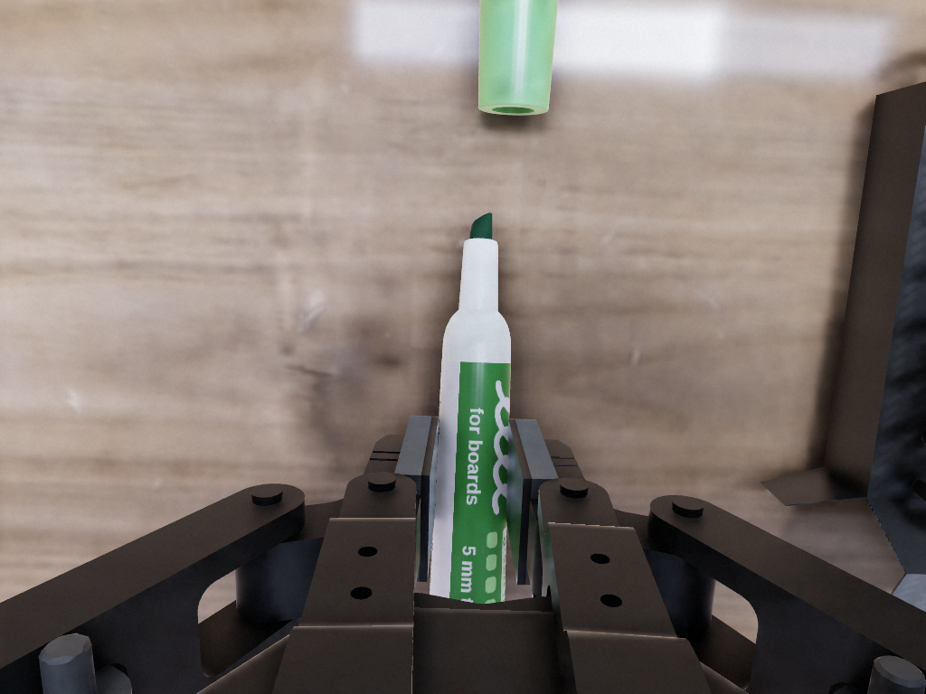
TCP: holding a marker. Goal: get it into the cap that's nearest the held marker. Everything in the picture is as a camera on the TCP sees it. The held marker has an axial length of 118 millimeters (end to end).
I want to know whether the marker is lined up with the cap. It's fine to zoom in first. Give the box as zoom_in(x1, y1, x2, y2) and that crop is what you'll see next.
zoom_in(320, 20, 680, 380)
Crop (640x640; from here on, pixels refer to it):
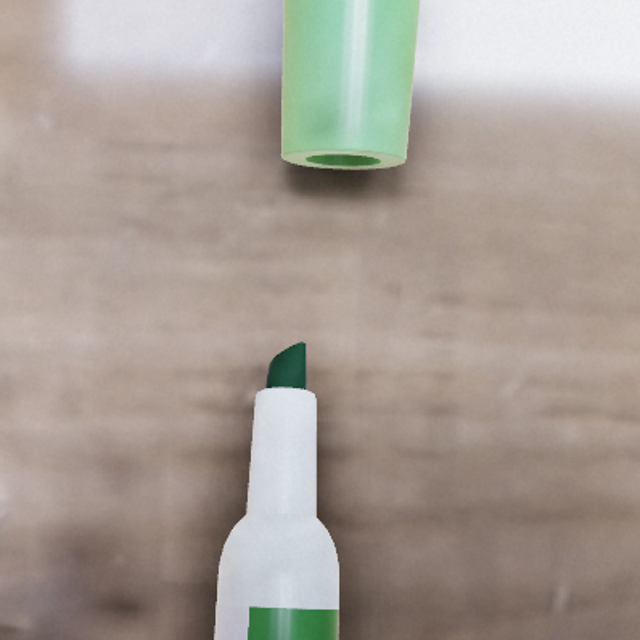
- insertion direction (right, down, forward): [0.04, -0.98, -0.20]
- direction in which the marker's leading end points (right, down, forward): [0.04, -1.00, 0.01]
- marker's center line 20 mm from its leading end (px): (288, 493)
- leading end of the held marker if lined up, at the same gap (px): (333, 344)
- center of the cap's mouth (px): (343, 160)
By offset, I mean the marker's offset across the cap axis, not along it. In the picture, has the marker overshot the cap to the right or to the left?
It has overshot to the left.
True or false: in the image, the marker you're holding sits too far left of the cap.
True
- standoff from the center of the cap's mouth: 23 mm
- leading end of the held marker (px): (294, 342)
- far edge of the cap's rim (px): (342, 165)
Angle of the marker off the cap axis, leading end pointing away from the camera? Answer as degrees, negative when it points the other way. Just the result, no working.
12
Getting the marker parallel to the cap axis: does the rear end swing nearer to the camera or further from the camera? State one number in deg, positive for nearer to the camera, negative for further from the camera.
-12
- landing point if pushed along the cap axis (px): (302, 161)
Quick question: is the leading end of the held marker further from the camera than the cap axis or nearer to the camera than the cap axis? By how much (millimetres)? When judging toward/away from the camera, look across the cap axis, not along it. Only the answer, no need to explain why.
3 mm further
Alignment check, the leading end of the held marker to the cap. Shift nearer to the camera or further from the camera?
nearer
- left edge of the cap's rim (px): (305, 158)
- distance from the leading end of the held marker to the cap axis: 6 mm
